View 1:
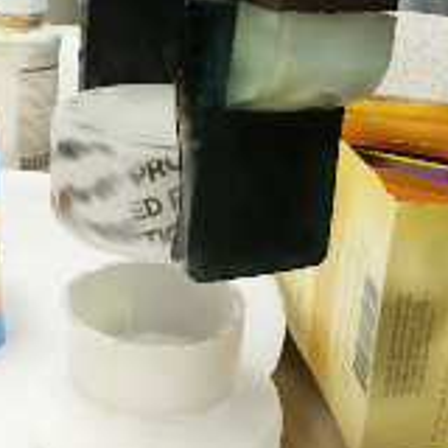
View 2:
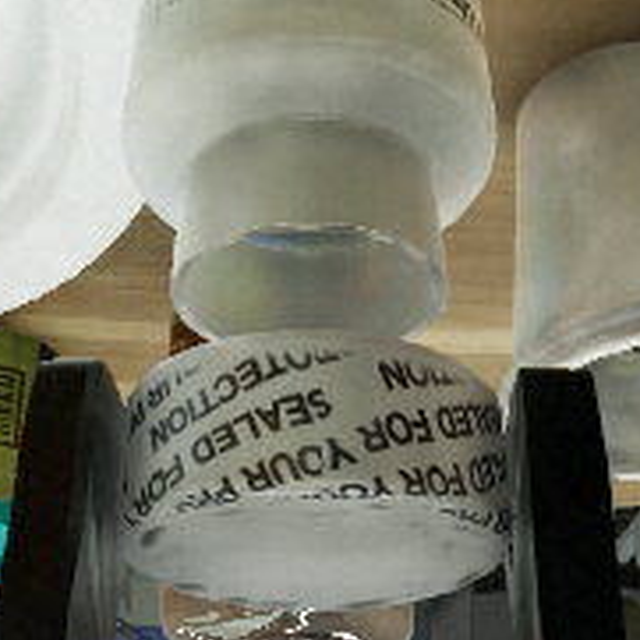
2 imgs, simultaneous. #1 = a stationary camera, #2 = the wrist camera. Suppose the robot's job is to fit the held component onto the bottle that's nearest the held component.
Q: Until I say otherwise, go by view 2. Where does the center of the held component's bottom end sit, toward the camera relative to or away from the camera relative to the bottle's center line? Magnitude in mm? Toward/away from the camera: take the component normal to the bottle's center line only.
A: Toward, 2.2 mm
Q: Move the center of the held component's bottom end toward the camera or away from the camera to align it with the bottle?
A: Away
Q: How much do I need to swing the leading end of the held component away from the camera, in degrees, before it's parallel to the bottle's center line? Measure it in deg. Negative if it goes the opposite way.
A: -1
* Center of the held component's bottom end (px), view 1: (168, 215)
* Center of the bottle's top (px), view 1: (153, 298)
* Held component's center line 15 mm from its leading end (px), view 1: (174, 124)
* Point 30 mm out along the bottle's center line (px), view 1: (160, 123)
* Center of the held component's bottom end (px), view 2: (314, 411)
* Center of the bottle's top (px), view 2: (309, 300)
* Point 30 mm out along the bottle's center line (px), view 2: (312, 553)
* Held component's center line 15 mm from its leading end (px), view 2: (314, 544)
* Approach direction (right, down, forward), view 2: [-0.05, -0.72, 0.69]
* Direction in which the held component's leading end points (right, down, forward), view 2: [-0.04, -0.72, 0.70]
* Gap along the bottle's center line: 14.8 mm
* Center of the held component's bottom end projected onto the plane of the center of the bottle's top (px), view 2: (312, 290)
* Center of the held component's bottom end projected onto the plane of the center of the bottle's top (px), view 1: (166, 297)
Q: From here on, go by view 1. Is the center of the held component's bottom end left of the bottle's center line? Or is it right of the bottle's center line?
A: Right
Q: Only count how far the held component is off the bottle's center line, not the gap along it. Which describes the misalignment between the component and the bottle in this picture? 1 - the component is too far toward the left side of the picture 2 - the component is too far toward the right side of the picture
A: 2
